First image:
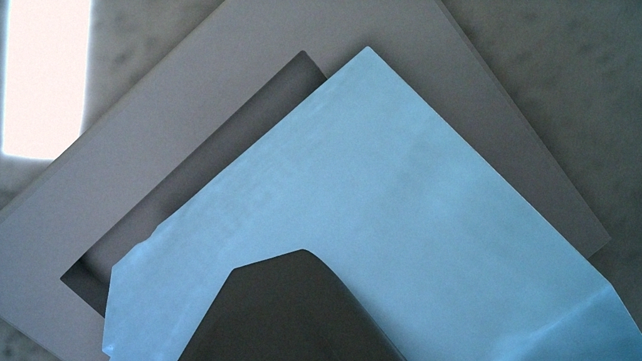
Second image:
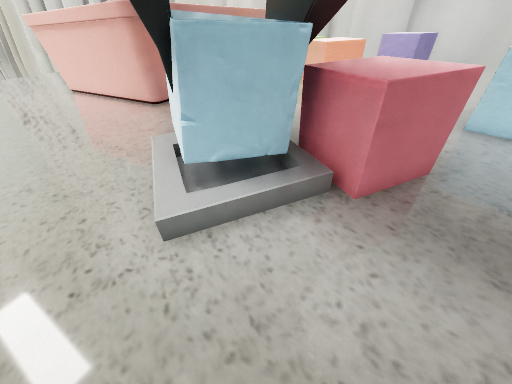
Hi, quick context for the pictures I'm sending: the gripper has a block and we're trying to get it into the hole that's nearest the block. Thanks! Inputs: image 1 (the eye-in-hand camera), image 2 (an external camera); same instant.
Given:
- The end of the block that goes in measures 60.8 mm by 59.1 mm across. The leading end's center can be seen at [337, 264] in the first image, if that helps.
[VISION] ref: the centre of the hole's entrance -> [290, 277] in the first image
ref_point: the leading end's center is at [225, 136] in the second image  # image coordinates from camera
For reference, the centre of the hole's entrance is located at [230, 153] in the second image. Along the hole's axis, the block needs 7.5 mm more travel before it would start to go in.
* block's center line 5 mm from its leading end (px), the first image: [343, 280]
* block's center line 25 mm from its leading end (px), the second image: [225, 96]
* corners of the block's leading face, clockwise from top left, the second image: [172, 122], [253, 118], [287, 153], [182, 165]
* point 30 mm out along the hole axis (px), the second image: [224, 104]
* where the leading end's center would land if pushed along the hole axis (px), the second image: [226, 147]
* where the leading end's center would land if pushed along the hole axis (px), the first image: [330, 247]
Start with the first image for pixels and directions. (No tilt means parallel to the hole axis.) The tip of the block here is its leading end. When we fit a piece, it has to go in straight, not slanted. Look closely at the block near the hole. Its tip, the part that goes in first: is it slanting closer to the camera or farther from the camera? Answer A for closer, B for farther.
A
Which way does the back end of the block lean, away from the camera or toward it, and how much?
Away from the camera, 7 degrees.
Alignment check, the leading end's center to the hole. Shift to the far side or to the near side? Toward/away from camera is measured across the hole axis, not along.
far side
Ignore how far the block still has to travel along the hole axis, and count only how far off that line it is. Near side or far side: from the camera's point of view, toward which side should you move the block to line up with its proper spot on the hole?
Far side
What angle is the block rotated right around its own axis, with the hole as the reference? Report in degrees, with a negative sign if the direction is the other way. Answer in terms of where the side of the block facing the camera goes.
1
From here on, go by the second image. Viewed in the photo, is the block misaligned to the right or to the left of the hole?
Left
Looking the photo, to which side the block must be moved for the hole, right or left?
Right
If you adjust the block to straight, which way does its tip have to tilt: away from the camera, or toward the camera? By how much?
Toward the camera, 2 degrees
